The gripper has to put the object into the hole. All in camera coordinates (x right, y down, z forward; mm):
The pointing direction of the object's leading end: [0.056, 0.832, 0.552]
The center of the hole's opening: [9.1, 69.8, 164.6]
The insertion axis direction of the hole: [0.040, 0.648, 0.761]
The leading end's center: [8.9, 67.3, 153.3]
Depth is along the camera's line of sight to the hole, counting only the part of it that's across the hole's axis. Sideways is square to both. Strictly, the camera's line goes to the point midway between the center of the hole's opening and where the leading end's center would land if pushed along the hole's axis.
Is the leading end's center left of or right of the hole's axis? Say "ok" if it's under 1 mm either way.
ok
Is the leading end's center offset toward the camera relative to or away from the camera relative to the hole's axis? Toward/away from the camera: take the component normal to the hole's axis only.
Toward
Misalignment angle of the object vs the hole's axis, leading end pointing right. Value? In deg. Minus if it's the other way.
+2
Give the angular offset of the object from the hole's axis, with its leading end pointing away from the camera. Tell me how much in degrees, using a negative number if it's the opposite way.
-16
